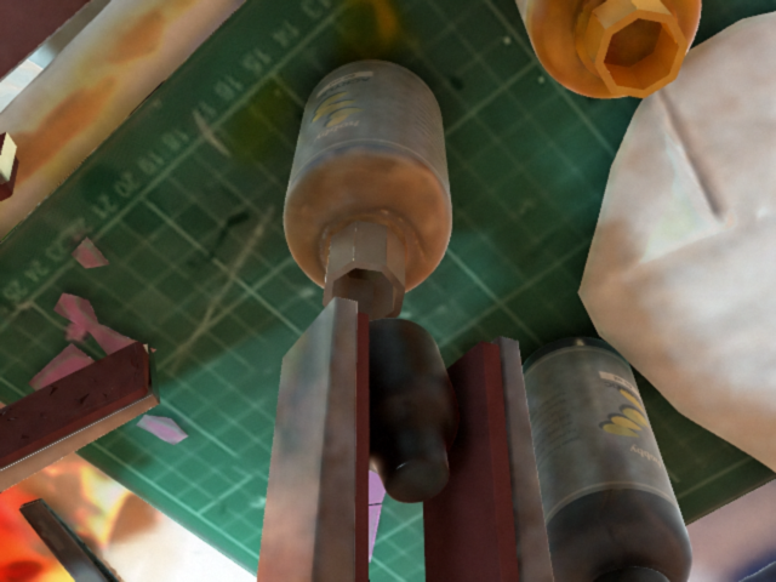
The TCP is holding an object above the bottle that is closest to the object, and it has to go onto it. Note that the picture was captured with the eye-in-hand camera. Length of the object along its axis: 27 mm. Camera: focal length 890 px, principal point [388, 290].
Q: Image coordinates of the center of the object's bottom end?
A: [381, 361]
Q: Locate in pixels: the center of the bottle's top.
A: [363, 296]
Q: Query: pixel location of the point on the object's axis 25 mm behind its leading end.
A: [414, 472]
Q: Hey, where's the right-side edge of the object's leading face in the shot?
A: [437, 356]
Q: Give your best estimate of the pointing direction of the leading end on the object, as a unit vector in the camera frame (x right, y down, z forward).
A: [-0.20, -0.58, 0.79]
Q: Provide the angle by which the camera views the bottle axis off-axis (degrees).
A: 33.8°
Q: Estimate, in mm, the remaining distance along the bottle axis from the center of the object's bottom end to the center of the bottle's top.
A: 12 mm
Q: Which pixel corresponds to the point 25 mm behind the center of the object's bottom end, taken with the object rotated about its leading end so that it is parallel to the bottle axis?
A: [379, 468]
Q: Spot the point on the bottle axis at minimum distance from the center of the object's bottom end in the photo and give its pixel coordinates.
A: [361, 335]
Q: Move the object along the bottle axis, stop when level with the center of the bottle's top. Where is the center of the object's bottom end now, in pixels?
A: [382, 322]
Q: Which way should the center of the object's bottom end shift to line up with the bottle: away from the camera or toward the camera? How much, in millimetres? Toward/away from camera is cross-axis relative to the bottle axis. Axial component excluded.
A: toward, 5 mm
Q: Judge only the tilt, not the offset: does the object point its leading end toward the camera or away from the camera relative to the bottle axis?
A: toward
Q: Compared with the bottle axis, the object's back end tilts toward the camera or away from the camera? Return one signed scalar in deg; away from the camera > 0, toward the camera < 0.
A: 2.7
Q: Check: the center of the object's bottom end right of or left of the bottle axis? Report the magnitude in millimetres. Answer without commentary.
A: right, 4 mm
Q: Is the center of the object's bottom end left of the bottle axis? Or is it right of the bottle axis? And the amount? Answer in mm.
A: right, 4 mm
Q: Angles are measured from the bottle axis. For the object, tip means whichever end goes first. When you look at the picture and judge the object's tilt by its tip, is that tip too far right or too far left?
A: The tip is too far left.
